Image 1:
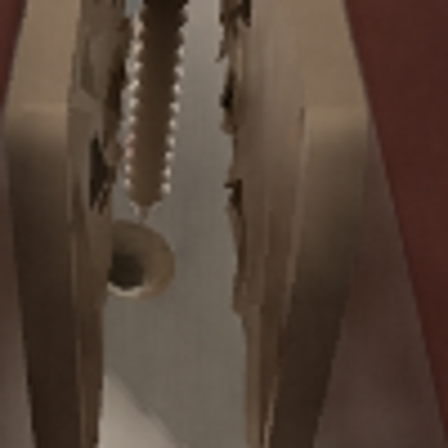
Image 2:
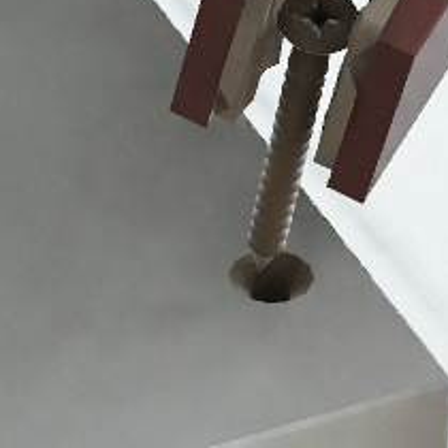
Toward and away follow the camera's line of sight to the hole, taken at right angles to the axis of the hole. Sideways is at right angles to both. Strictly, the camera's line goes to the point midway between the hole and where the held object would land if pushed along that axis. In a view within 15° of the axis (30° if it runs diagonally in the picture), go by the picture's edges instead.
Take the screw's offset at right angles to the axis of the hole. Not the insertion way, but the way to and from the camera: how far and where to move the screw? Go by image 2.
2 mm farther from the camera
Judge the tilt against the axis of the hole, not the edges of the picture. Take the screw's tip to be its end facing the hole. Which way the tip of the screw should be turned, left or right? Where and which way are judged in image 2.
It should be turned to the right.
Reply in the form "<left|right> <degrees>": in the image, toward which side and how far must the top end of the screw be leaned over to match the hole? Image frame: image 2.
left 7
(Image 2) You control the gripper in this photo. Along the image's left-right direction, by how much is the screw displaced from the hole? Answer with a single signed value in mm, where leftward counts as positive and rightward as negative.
+1 mm
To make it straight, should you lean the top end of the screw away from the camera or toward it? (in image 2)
away
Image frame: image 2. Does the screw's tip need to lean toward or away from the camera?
It needs to lean toward the camera.
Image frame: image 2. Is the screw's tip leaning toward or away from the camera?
It's leaning away from the camera.
